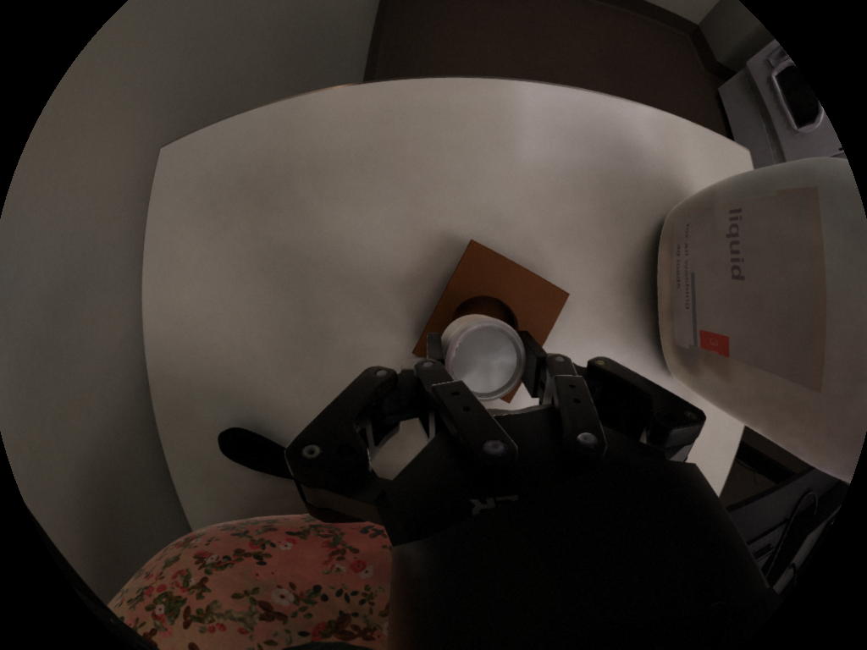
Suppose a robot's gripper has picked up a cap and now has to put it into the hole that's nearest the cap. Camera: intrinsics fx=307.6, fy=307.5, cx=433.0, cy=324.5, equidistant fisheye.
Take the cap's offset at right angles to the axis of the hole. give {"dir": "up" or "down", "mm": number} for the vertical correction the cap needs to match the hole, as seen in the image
{"dir": "up", "mm": 9.7}
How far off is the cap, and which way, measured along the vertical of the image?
9.7 mm toward the bottom
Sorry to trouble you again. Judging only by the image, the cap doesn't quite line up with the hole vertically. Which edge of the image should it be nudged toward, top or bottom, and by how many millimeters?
Top, 9.7 mm
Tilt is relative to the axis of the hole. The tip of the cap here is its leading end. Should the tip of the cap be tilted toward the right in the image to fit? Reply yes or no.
yes
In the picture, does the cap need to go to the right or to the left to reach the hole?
It needs to go to the right.
